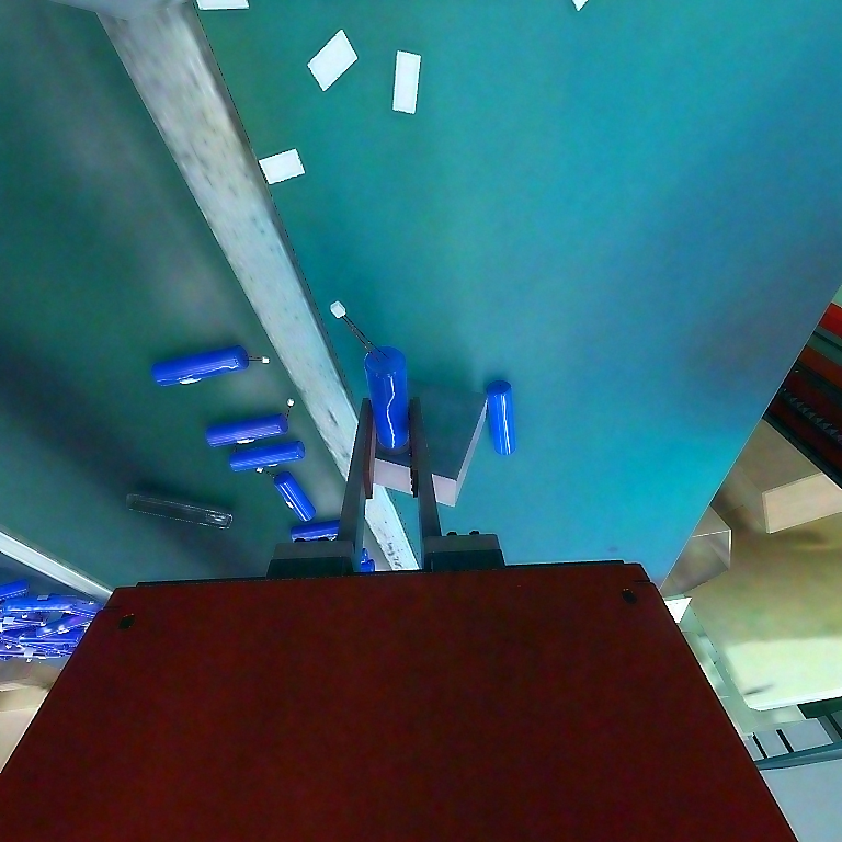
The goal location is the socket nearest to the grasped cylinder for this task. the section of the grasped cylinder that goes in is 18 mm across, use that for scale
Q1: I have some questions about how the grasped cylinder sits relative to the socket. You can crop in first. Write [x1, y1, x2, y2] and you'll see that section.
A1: [320, 310, 480, 470]
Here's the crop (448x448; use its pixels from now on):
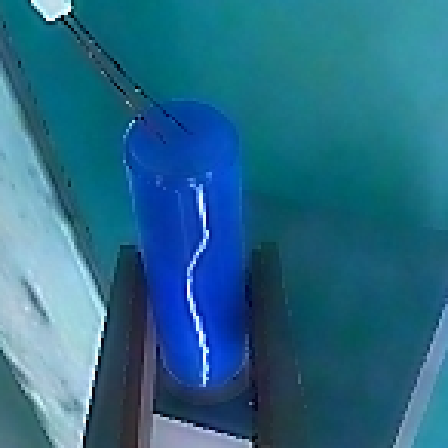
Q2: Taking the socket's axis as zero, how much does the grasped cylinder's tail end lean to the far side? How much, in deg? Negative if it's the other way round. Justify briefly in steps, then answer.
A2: If it were straight, the grasped cylinder would be seen about 45° from end-on
It's seen about 30° from end-on
Its tail end leans 45 - 30 = 15° to the near side, so its leading end points to the far side
Answer: -15
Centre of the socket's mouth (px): (208, 369)
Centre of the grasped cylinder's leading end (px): (204, 352)
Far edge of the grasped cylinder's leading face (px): (201, 315)
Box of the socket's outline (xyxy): [161, 337, 255, 404]
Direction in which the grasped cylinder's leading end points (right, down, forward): [0.00, 0.53, 0.85]
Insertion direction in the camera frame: [0.02, 0.74, 0.68]
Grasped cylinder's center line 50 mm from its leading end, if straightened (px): (185, 152)
